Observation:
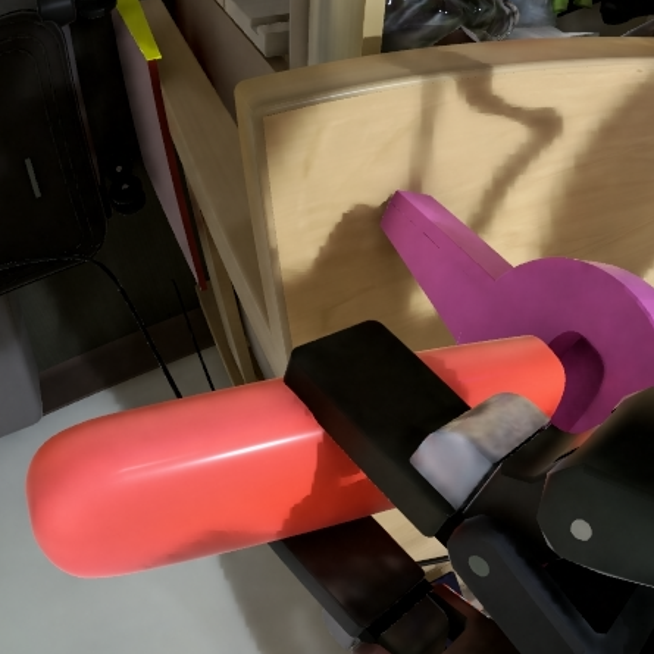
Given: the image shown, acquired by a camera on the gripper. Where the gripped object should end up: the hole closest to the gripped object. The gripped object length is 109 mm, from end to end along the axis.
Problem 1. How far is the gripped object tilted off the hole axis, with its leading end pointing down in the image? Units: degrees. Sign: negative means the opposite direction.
-3
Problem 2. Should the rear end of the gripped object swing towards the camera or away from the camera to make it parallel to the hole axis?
towards
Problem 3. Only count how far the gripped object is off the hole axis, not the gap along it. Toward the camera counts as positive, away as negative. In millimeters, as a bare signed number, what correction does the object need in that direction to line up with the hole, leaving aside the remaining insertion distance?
-2.7
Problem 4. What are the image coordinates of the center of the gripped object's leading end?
[511, 410]
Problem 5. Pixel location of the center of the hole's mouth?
[546, 401]
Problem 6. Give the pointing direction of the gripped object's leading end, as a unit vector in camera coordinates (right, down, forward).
[0.76, -0.15, 0.63]
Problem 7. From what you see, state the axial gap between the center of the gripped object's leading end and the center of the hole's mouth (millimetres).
18.1
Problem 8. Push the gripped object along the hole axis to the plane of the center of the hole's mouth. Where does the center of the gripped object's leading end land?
[555, 402]
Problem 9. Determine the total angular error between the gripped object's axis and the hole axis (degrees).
5
